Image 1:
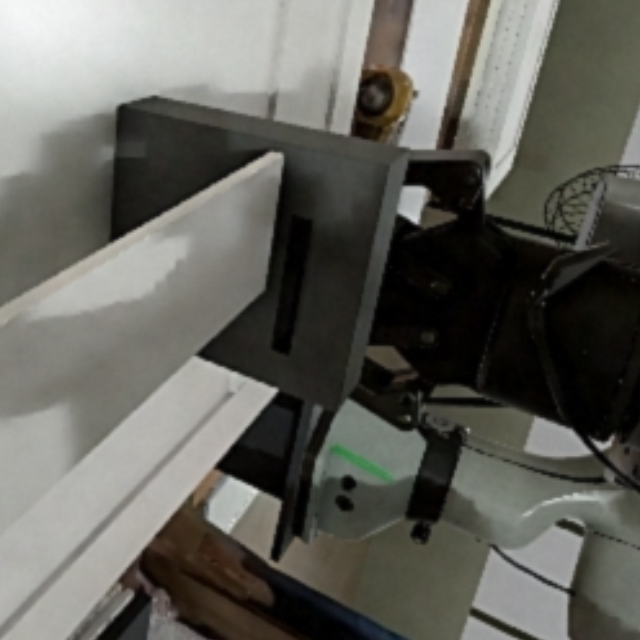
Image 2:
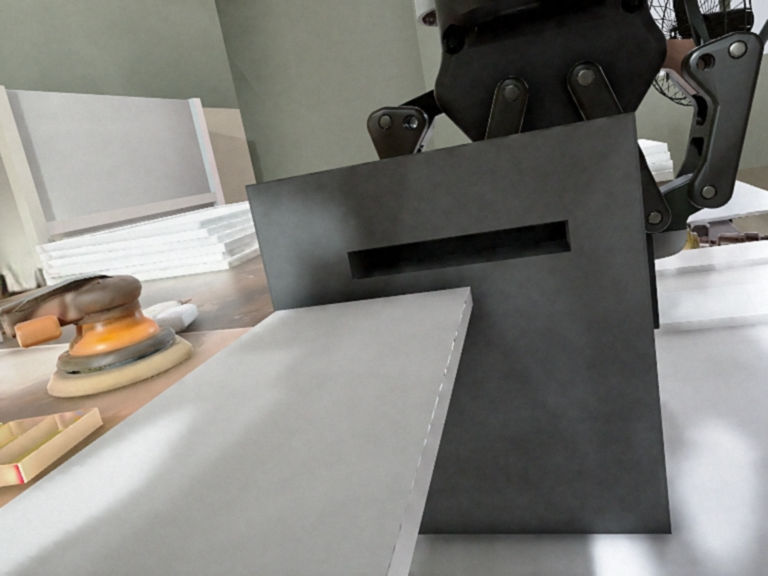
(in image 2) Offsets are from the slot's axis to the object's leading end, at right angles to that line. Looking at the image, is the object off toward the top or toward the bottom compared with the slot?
It's off toward the bottom of the image.
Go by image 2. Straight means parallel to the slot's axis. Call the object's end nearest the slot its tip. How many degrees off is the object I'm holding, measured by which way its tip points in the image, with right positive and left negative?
-2°
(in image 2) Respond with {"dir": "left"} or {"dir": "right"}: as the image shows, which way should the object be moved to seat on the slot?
{"dir": "right"}
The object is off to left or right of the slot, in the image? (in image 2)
Left
